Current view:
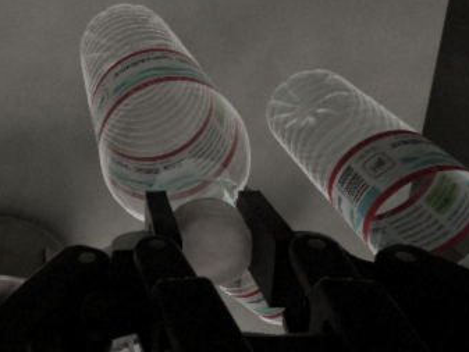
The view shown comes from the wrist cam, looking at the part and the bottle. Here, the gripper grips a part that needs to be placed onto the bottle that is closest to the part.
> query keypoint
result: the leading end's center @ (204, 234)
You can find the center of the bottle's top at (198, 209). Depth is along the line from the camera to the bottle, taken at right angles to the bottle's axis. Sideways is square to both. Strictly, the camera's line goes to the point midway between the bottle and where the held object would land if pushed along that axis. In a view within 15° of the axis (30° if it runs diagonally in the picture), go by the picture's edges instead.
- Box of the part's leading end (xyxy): [163, 197, 246, 270]
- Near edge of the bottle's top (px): (185, 180)
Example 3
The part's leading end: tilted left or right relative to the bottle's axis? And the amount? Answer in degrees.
Right, 1 degree
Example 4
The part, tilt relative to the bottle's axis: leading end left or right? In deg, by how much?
Right, 1 degree
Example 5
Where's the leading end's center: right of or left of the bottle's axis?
Left
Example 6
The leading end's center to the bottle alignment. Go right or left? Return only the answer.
Right
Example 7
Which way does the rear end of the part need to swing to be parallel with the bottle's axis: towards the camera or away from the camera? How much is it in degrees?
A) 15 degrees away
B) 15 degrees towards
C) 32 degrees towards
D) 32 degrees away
A
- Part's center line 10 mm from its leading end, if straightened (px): (214, 256)
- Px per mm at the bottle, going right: 2.8
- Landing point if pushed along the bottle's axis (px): (193, 211)
